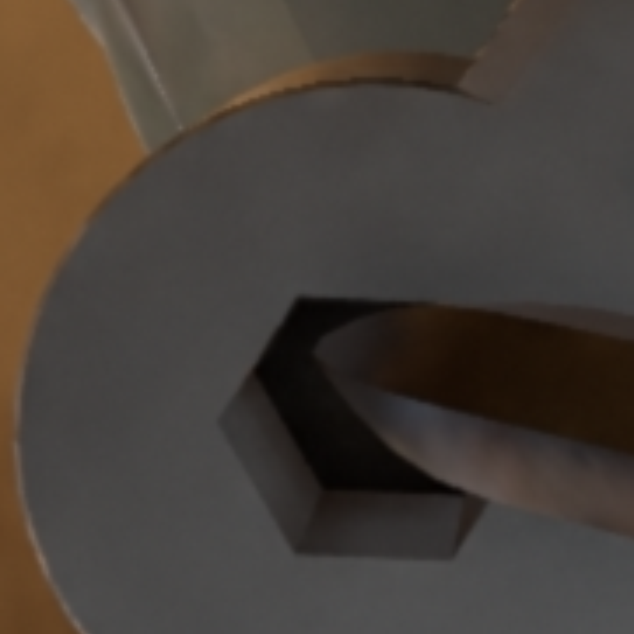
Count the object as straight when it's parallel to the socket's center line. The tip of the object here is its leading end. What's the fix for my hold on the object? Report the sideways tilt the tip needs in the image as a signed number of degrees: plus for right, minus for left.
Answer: 24°
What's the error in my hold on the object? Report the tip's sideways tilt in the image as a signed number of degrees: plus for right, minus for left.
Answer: -24°
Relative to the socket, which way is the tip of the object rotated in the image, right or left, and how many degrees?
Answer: Left, 24 degrees
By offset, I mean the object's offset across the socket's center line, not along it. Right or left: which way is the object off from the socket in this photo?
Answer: It's off to the left.
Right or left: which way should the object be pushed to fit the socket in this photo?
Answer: It should be pushed to the right.
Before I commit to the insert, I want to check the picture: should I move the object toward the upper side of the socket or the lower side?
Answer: Move it toward the lower side in the picture.
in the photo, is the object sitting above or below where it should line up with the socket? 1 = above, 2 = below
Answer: 1
